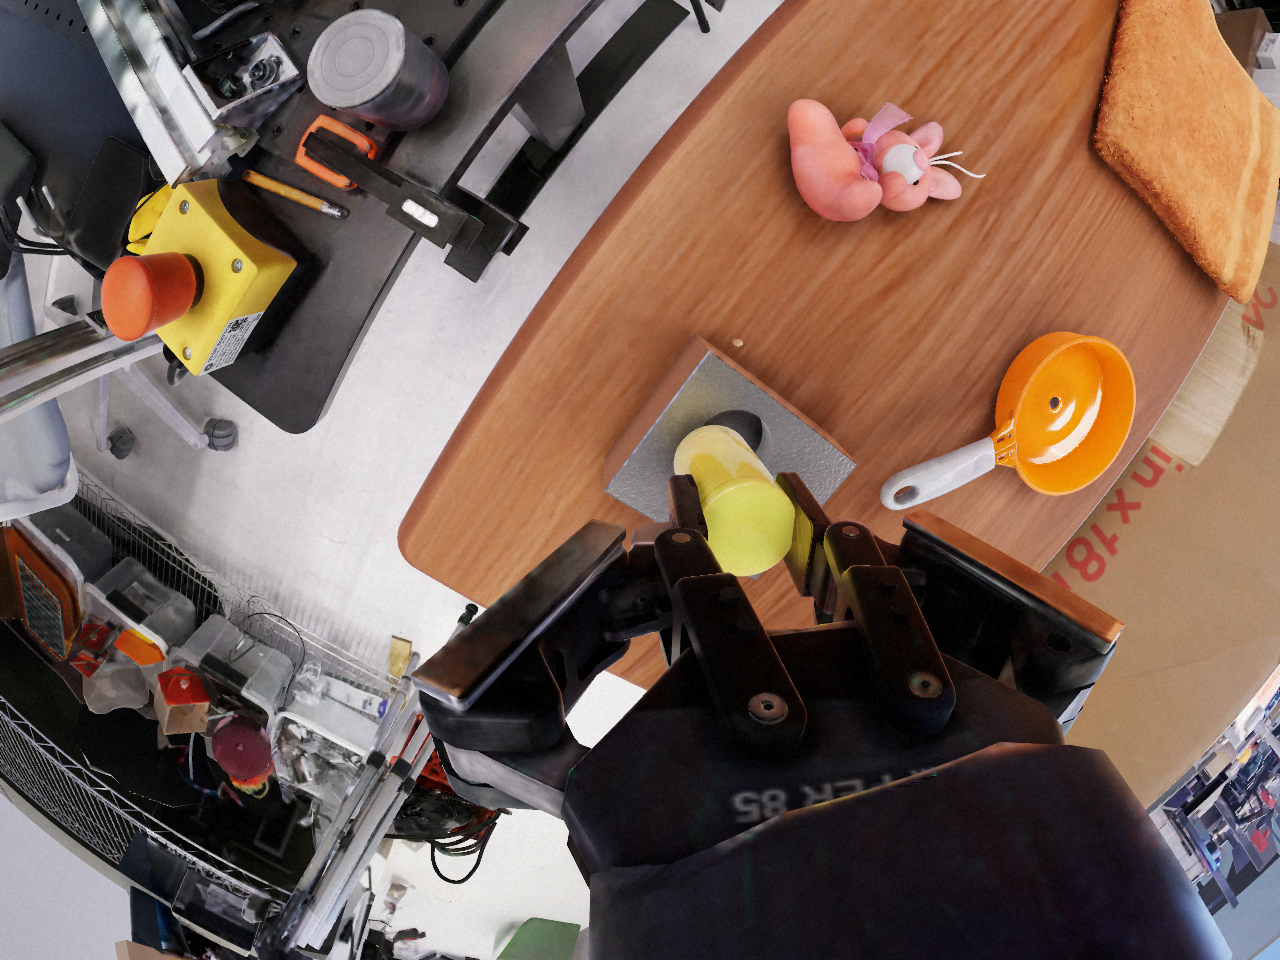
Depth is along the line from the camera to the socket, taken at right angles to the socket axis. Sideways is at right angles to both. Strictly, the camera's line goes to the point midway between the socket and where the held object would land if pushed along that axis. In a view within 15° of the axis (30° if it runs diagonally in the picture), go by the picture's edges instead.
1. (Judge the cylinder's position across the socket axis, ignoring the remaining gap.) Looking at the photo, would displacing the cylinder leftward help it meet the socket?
No

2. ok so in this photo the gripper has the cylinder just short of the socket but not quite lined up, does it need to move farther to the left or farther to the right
farther to the right

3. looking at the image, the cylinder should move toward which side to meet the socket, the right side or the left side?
the right side

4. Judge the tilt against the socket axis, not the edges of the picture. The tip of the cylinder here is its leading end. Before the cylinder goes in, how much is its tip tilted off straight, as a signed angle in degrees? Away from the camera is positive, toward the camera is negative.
+4°

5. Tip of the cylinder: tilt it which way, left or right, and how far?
2° to the right

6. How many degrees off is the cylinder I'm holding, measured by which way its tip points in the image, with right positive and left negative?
-2°
